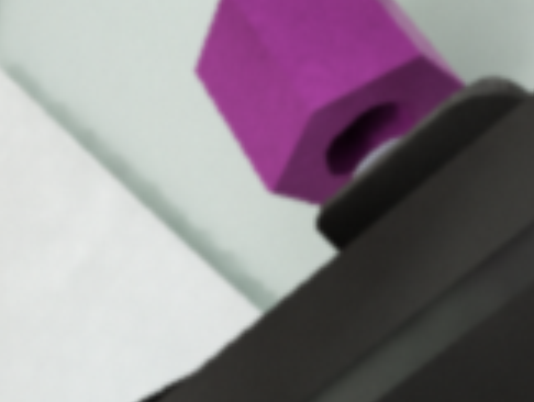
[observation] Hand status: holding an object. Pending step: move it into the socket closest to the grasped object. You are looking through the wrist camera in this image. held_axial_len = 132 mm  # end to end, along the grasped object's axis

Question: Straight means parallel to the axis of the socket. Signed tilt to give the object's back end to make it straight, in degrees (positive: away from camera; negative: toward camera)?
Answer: -7°
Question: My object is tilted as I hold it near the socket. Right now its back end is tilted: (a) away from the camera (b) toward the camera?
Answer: a
